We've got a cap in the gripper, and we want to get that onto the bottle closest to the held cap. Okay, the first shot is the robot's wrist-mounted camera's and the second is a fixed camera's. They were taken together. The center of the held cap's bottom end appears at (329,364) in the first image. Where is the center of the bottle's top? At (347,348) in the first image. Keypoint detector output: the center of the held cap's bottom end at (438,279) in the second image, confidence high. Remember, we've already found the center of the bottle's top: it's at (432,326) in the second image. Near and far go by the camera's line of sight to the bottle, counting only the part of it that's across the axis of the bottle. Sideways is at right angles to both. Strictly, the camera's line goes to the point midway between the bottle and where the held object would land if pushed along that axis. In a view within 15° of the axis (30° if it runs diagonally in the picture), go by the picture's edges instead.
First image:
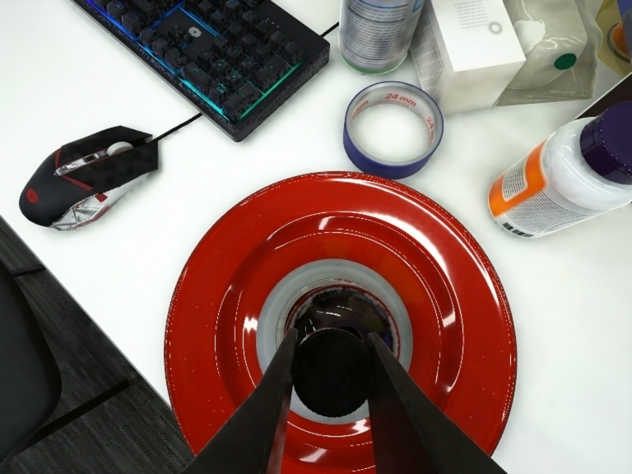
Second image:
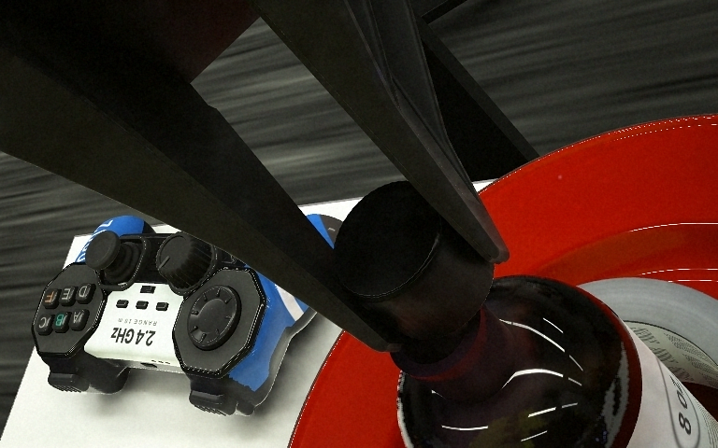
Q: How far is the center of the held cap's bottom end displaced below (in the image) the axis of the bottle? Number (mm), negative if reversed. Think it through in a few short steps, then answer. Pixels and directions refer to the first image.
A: Leading end at (329,364), bottle at (347,348)
Gap along the axis ≈ 3.9 mm
Pushed straight on, it lands at (328,363)
Its miss has a component of 14.7 px down in the image
Scale that way ≈ 2.73 px/mm
Offset = 14.7 / 2.73 = 5.4 mm
Answer: 5.4
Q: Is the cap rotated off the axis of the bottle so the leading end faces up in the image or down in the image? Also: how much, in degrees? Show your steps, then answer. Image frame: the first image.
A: Leading end at (329,364)
20 mm back along its center line: (333,371)
If it were straight, that would be at (330,373)
The difference has a component of 2.1 px up in the image
At about 3.43 px/mm, that's 2.1 / 3.43 = 0.6 mm
Its rear end leans asin(0.6 / 20) = 2° that way, so its leading end points down in the image
Answer: Down, 2 deg
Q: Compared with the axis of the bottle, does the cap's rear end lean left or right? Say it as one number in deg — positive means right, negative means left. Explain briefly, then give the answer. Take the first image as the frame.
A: Leading end at (329,364)
20 mm back along its center line: (333,371)
If it were straight, that would be at (330,373)
The difference has a component of 3.0 px right
At about 3.19 px/mm, that's 3.0 / 3.19 = 0.9 mm
Its rear end leans asin(0.9 / 20) = 3° that way, so its leading end points left
Answer: 3
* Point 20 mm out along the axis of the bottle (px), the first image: (352,353)
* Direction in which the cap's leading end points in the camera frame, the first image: [-0.03, 0.29, 0.96]
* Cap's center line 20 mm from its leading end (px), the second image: (385,240)
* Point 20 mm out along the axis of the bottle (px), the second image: (381,285)
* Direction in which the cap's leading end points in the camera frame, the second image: [0.57, 0.42, 0.71]
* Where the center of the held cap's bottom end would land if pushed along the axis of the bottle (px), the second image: (447,287)
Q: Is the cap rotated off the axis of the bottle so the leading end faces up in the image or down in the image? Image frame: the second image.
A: Up
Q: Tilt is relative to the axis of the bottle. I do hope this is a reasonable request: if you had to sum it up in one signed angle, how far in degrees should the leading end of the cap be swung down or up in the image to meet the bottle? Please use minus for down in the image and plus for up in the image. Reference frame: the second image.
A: -3°
